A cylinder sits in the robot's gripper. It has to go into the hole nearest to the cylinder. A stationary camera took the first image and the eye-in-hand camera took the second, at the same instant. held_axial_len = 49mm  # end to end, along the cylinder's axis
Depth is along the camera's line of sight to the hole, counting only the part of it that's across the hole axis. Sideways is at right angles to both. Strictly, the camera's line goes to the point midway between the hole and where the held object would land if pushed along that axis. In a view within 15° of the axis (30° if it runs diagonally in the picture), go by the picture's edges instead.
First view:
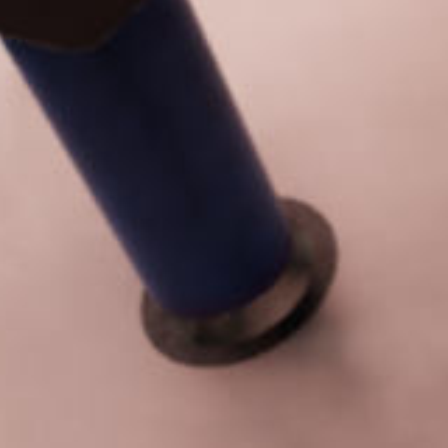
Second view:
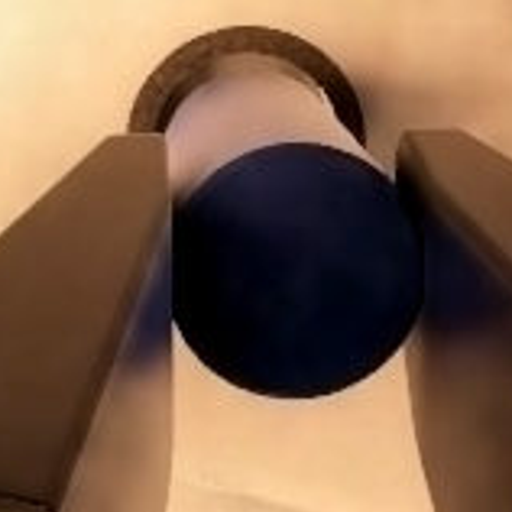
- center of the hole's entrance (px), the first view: (236, 277)
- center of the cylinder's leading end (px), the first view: (221, 262)
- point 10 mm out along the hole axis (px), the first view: (196, 215)
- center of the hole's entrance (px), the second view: (246, 145)
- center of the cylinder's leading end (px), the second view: (251, 157)
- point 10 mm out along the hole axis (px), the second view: (258, 170)
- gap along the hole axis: 3 mm
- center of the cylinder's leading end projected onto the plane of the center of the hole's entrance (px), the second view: (248, 150)
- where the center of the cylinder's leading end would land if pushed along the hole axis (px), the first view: (233, 280)

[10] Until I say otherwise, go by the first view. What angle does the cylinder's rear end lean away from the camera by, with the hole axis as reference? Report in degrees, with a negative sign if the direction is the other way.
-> 2

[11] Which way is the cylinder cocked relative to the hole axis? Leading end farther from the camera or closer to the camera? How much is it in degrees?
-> 2 degrees closer

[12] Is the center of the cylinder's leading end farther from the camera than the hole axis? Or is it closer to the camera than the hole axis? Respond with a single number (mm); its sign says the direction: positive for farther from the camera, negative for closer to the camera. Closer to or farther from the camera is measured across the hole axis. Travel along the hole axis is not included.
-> 0

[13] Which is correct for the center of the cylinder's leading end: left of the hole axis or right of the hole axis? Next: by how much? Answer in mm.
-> 0 mm

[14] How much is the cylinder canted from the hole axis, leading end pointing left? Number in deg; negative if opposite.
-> 5

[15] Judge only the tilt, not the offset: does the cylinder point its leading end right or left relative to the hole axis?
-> left

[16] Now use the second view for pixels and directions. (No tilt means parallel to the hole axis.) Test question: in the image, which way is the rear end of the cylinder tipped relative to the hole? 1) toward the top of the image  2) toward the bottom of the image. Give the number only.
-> 1

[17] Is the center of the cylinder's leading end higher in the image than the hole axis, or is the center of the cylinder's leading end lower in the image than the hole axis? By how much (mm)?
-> 0 mm

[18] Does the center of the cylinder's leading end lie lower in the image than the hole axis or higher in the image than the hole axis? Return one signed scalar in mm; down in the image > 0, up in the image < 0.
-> 0
